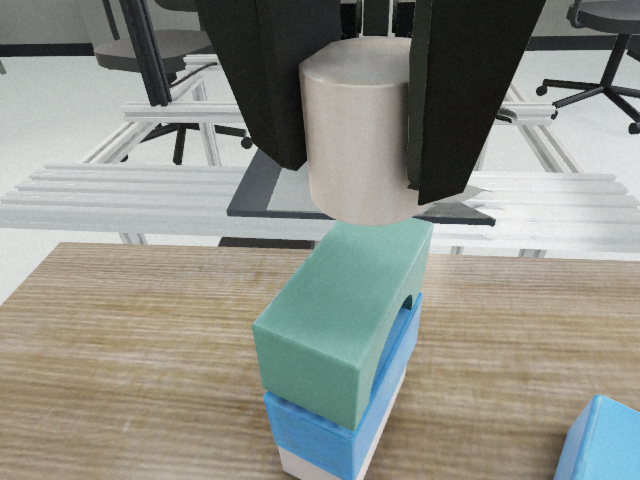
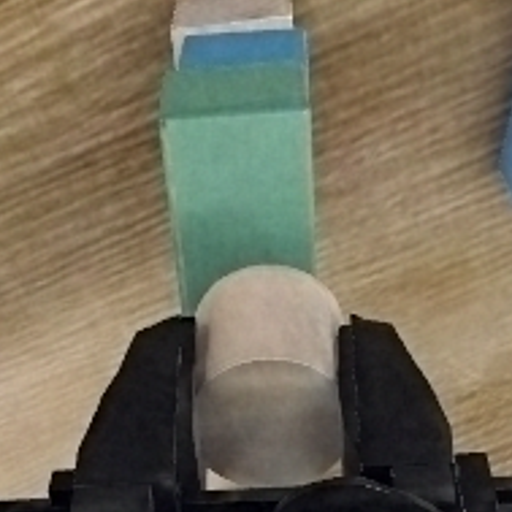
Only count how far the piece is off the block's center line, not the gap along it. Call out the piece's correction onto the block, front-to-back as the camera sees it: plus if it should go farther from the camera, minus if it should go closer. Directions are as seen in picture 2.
-1 mm

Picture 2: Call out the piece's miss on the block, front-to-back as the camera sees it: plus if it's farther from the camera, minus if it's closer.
+1 mm

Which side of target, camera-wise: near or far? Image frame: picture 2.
Far.

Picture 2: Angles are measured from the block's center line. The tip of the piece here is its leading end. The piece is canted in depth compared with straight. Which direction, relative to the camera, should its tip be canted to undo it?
Away from the camera

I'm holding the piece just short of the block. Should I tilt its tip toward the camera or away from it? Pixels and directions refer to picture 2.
Away from the camera.

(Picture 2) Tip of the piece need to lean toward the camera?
No

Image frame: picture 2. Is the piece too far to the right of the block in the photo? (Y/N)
Y

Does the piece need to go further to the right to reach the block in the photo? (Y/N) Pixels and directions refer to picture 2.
N

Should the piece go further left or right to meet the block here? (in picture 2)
left
